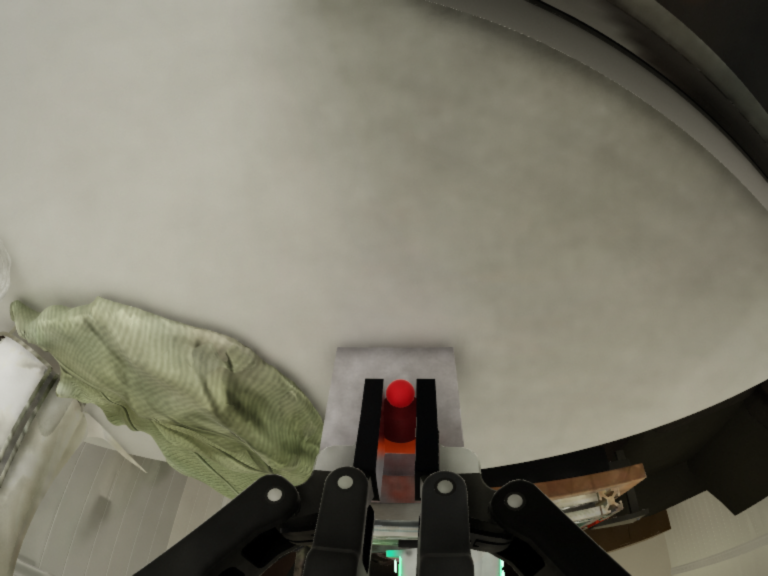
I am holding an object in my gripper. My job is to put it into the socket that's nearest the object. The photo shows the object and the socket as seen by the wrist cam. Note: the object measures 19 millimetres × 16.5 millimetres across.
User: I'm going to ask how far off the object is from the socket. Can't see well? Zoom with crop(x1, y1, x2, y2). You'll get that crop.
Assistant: crop(310, 370, 460, 520)
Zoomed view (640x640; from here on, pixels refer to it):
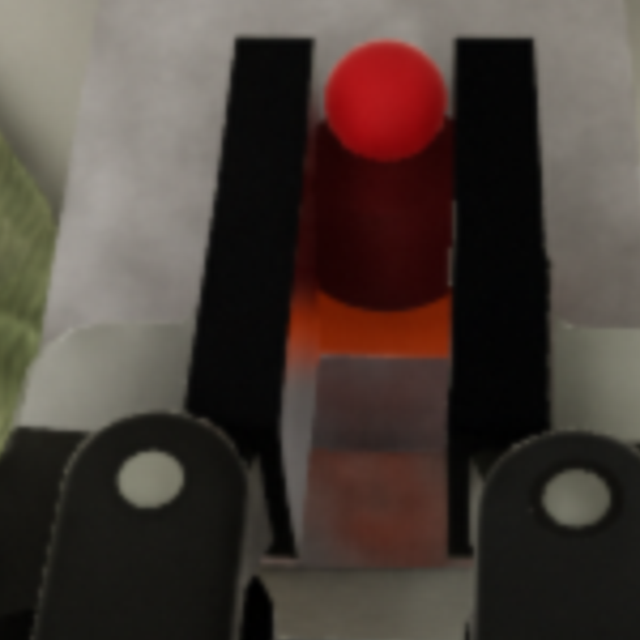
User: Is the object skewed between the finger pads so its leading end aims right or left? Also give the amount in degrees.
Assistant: 0°
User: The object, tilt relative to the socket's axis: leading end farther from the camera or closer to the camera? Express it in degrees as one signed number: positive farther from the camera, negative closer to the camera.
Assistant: -13
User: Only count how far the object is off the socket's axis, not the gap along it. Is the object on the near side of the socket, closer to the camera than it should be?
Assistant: No
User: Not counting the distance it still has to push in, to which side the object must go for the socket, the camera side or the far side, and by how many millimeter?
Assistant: To the camera side, 2.8 mm.
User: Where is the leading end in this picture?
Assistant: (389, 300)
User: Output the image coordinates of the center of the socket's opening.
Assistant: (393, 371)
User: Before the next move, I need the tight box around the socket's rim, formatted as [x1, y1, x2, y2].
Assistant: [285, 291, 497, 452]
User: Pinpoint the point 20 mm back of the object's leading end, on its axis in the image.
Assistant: (386, 150)
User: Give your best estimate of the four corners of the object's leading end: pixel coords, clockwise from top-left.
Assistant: (297, 236), (487, 240), (488, 367), (282, 362)
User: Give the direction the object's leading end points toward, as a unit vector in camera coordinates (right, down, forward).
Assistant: [0.04, 0.90, 0.43]
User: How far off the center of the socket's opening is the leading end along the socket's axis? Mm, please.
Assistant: 10.6 mm
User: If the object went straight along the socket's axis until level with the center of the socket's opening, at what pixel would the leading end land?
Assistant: (389, 345)
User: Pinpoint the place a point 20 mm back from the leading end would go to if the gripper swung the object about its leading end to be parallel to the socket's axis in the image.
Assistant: (387, 195)
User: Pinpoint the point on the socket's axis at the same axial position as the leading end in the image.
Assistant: (393, 327)
